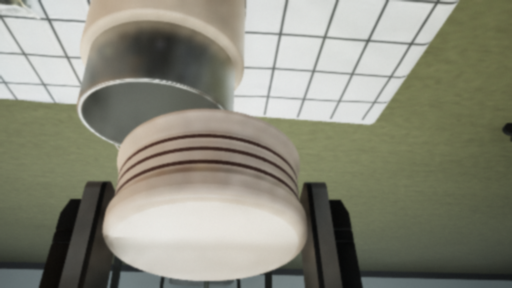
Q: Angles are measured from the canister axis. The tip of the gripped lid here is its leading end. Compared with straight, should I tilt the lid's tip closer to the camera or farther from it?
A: Closer to the camera.
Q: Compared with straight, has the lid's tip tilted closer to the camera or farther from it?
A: Farther from the camera.
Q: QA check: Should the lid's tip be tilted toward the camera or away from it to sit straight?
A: The tip should be tilted 11.6° toward the camera.
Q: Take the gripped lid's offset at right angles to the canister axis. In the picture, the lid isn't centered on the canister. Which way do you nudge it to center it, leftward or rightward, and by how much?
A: Leftward, 21 mm
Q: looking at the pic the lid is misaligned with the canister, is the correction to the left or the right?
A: to the left
